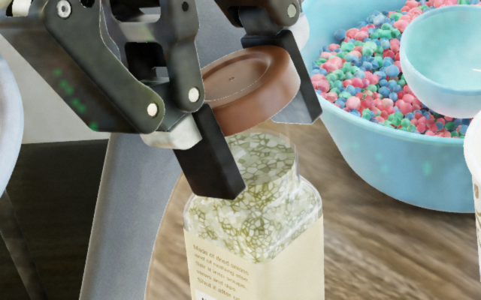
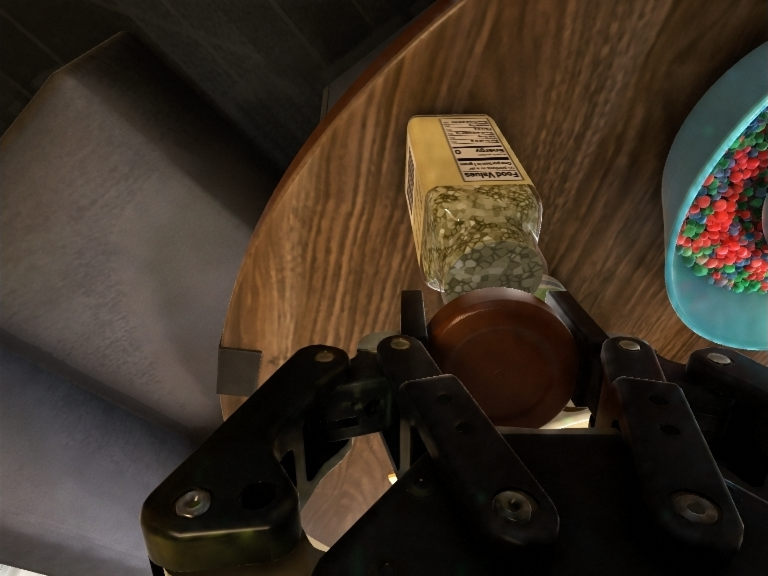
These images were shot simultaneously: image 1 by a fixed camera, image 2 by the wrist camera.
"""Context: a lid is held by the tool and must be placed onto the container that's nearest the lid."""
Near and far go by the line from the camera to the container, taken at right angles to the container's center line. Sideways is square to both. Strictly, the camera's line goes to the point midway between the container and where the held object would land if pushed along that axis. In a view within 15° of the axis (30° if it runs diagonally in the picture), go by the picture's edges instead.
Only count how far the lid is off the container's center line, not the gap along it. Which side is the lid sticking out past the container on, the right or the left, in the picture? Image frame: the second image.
left
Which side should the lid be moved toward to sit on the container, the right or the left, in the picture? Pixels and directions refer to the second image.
right
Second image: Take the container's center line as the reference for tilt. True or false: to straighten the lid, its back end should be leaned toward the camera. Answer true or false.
false
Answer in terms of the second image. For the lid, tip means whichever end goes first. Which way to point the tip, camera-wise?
Toward the camera.
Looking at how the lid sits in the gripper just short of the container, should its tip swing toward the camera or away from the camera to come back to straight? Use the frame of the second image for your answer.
Its tip should swing 21.5° toward the camera.
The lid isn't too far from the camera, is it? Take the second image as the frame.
Yes, it is.
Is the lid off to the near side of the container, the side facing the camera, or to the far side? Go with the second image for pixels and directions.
far
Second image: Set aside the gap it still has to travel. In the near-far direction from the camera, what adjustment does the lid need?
Move it nearer the camera.
